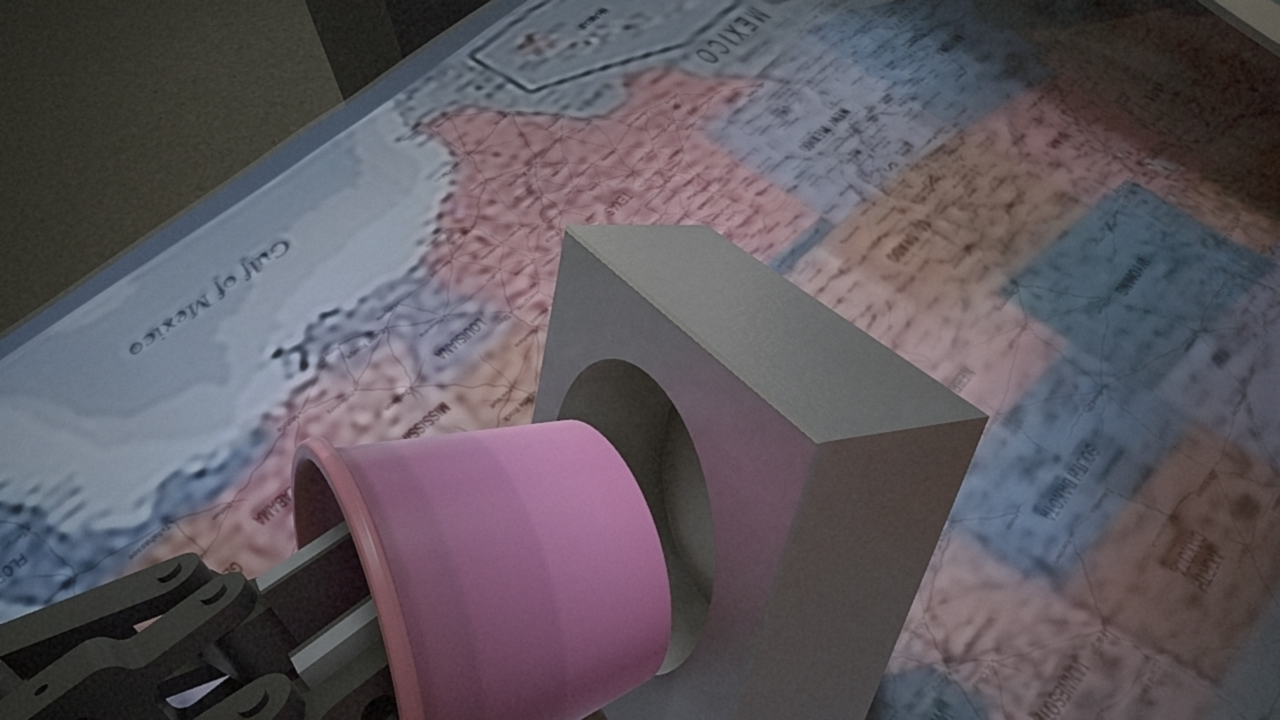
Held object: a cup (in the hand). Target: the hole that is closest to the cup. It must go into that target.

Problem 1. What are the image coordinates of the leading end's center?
(599, 549)
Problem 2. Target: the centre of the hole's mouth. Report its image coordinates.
(621, 514)
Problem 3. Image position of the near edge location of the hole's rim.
(708, 495)
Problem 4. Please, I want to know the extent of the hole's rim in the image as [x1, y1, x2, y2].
[550, 358, 714, 675]
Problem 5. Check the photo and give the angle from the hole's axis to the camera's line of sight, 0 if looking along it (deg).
60 deg
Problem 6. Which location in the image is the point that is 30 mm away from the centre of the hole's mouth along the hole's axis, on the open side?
(488, 538)
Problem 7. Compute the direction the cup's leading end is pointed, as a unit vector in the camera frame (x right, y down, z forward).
[0.85, -0.19, 0.49]
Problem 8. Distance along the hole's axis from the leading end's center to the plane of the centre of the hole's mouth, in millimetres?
5.3 mm
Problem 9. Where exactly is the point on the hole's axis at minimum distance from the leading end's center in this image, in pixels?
(599, 518)
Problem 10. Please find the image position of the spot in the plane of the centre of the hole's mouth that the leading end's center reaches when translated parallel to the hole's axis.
(620, 545)
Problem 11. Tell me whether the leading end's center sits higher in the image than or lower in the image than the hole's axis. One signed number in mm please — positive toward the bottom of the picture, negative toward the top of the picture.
6.2
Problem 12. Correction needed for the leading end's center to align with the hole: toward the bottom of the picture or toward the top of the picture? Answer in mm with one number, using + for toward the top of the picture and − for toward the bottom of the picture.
6.2
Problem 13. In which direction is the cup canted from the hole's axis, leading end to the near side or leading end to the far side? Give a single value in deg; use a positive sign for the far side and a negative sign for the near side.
-4
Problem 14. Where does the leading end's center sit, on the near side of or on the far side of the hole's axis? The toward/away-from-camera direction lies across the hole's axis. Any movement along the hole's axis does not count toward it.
far side
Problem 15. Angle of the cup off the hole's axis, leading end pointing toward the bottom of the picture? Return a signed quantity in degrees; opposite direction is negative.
-6
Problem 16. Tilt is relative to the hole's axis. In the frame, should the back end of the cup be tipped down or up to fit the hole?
up
